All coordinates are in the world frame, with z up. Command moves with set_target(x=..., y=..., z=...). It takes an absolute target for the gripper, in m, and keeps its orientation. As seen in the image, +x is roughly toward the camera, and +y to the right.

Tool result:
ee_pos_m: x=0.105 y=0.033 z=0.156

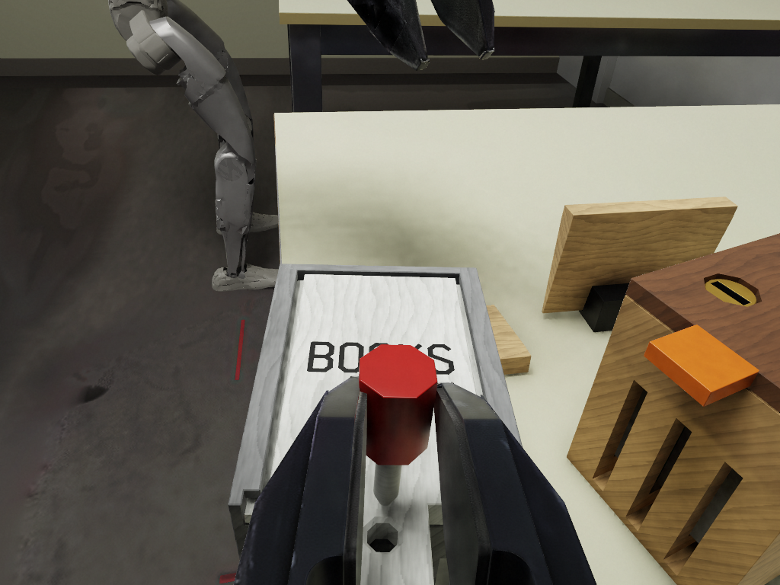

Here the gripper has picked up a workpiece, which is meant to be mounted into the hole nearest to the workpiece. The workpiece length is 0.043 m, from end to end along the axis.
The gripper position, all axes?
x=0.105 y=0.033 z=0.156
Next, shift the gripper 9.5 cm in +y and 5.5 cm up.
set_target(x=0.105, y=0.128, z=0.211)
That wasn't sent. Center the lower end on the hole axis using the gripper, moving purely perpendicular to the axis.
set_target(x=0.112, y=0.032, z=0.156)
